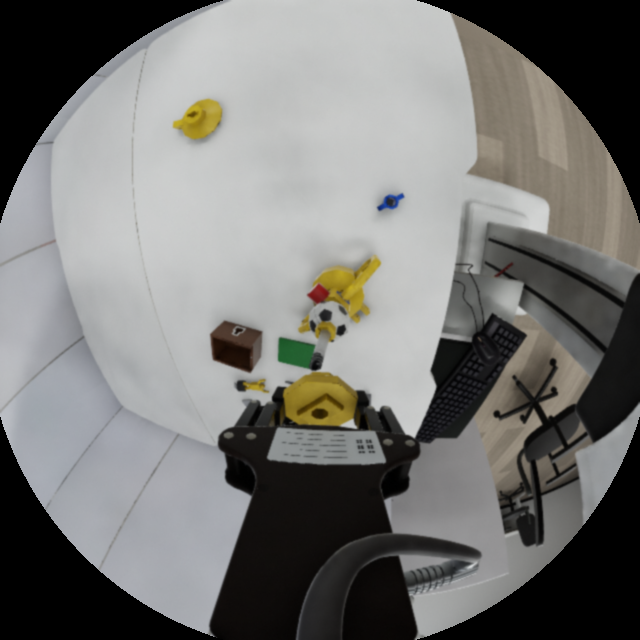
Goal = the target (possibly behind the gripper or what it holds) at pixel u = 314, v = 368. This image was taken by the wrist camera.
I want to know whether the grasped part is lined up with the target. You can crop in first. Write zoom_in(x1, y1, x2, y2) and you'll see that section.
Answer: zoom_in(260, 330, 360, 430)
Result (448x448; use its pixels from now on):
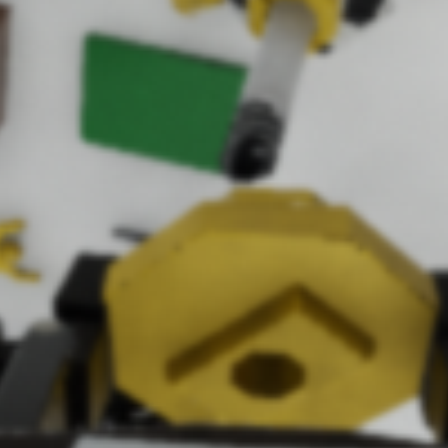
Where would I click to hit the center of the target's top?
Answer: (244, 172)
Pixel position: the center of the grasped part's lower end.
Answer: (271, 251)
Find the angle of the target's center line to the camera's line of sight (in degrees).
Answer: 41°
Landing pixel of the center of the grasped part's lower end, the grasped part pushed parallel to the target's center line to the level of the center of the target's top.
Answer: (287, 187)
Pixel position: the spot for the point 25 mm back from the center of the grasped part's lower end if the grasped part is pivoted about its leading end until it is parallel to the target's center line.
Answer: (241, 366)
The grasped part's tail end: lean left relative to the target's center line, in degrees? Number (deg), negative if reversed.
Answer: -9
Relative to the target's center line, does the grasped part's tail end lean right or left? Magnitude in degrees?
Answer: Right, 9°
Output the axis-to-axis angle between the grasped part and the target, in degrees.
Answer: 9°
